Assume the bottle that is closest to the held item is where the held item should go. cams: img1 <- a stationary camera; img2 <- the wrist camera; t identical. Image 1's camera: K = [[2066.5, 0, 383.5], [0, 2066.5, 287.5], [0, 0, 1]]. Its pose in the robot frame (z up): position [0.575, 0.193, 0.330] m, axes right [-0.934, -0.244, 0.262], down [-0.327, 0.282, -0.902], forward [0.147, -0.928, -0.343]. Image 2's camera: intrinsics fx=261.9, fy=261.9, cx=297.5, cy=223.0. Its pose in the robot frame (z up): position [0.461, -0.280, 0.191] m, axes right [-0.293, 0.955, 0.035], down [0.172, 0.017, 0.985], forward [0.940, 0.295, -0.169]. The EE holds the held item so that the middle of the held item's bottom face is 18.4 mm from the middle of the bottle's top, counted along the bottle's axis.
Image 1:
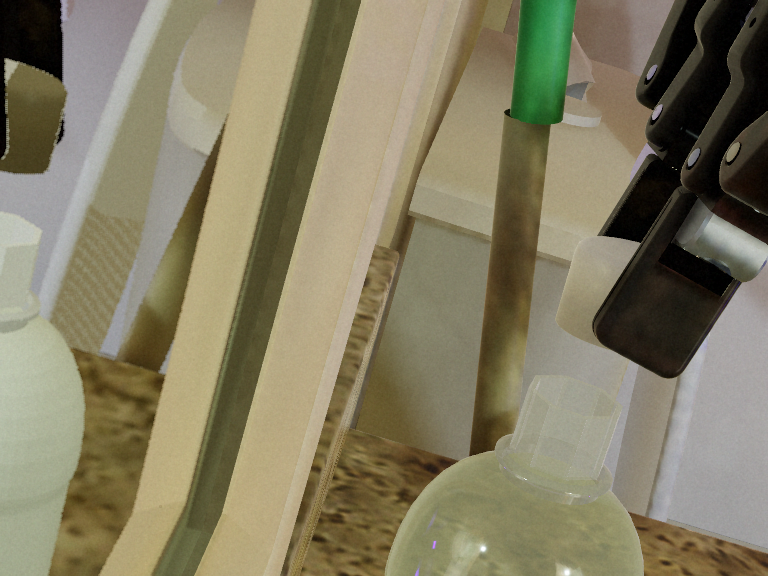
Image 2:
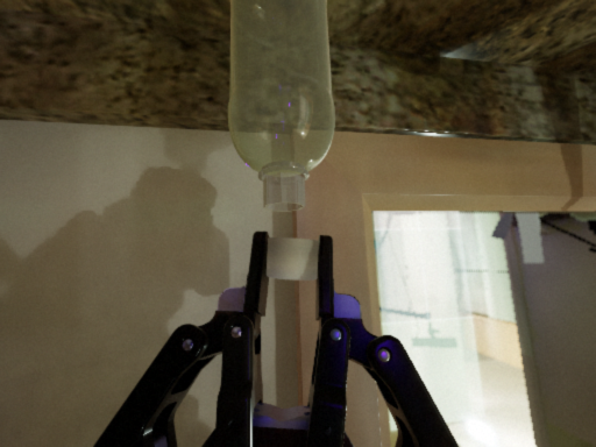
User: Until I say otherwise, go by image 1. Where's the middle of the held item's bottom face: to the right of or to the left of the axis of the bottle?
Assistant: Right
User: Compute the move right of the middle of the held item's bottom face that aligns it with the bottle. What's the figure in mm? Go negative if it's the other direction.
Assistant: -4.1
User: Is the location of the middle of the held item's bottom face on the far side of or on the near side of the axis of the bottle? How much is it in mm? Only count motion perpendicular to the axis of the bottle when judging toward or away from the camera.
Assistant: 3.7 mm to the near side
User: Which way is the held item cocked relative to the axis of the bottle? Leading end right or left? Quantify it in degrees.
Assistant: 3° right
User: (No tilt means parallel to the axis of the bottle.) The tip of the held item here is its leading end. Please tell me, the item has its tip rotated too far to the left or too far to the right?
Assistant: Too far to the right.
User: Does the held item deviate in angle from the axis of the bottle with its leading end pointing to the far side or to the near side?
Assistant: Near side
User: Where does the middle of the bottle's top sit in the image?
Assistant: (576, 396)
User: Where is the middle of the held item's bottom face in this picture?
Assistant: (616, 335)
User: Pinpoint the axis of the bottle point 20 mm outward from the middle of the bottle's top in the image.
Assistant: (602, 317)
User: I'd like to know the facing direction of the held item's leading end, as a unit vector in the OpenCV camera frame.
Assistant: [-0.23, 0.94, 0.26]
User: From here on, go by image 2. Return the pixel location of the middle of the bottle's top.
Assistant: (284, 207)
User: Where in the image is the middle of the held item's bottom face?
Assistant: (294, 240)
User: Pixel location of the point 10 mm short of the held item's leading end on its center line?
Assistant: (292, 259)
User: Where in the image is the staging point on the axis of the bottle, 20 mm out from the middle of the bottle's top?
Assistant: (285, 244)
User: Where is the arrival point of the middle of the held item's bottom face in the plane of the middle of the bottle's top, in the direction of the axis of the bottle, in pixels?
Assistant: (292, 205)
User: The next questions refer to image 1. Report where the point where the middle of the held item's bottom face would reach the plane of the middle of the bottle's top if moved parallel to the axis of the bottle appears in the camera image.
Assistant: (591, 408)
